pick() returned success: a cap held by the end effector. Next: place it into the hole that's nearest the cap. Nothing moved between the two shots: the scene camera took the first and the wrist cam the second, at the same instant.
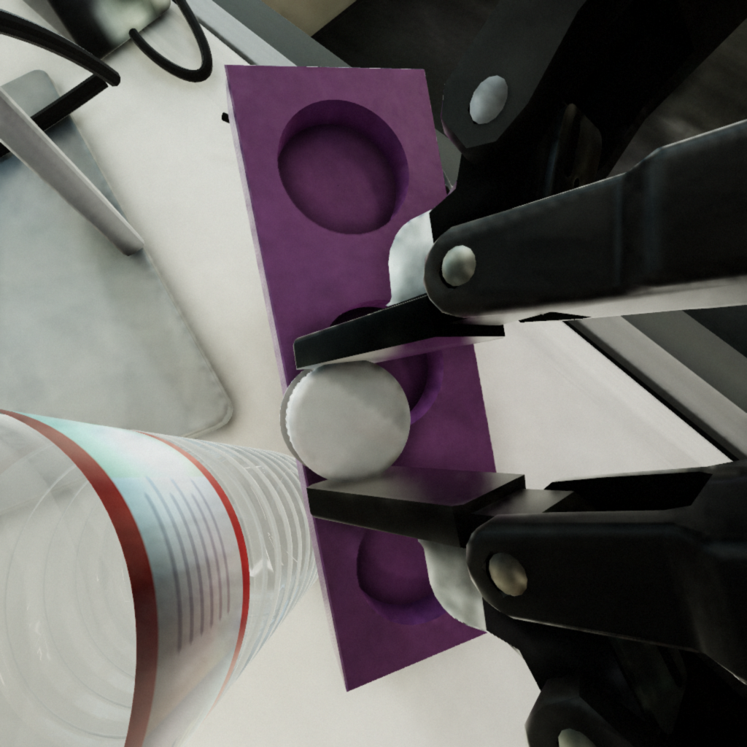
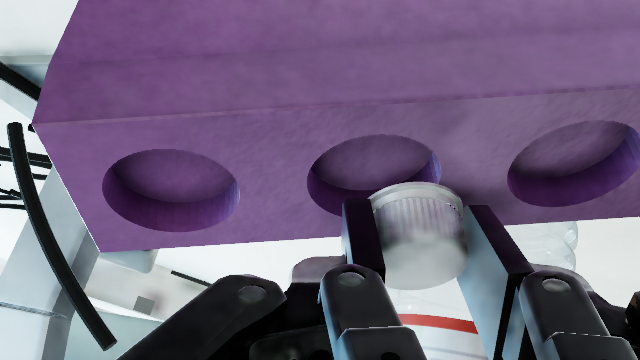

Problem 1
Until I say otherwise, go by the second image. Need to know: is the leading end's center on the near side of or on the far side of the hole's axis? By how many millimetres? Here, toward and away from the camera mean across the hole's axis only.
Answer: 15 mm to the far side

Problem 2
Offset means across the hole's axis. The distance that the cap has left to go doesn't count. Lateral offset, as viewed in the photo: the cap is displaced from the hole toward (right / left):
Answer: Right

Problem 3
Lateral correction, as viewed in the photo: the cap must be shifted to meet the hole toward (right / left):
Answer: Left

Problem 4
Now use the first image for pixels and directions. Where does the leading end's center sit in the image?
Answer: [337, 416]

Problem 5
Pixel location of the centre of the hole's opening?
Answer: [383, 365]

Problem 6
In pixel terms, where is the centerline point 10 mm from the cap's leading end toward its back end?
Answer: [346, 418]

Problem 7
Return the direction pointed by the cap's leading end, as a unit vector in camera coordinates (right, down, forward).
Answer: [-0.27, 0.04, 0.96]

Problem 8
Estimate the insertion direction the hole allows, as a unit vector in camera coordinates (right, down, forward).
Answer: [-0.28, 0.02, 0.96]

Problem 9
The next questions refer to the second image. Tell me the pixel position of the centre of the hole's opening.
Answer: [373, 180]

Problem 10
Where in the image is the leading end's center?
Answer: [409, 212]

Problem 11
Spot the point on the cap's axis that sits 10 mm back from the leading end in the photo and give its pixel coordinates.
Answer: [414, 244]

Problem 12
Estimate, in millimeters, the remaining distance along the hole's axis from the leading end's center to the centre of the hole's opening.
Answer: 1 mm

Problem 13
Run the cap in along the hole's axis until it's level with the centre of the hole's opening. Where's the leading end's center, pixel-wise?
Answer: [409, 211]

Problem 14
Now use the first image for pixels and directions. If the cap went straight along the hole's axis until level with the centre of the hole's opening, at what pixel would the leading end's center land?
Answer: [337, 416]
